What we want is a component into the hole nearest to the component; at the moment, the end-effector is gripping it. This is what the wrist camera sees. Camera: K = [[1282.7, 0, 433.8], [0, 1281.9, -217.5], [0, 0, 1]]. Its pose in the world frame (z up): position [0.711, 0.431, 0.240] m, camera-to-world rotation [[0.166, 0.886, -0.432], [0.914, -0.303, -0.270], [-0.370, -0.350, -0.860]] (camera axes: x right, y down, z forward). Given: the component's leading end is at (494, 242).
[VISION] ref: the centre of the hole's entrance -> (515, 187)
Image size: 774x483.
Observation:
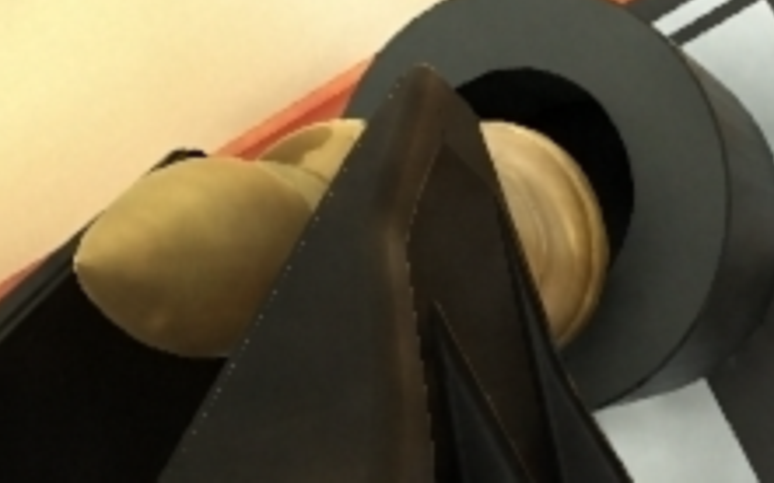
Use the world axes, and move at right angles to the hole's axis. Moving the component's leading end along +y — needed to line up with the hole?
Yes
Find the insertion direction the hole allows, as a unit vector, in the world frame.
[0.00, 0.00, -1.00]
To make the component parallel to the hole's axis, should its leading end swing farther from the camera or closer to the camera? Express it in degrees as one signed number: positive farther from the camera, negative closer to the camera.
-2
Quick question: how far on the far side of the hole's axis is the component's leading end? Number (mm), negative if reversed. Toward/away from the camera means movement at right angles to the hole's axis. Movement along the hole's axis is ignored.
0.8
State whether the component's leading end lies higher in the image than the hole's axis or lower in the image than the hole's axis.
Lower
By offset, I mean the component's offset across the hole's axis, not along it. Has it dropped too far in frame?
Yes
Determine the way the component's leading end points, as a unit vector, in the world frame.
[-0.07, 0.00, -1.00]
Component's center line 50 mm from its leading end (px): (328, 258)
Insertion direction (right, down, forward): [0.37, 0.35, 0.86]
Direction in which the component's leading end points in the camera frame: [0.35, 0.29, 0.89]
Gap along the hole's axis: 2.6 mm
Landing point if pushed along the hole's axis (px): (500, 243)
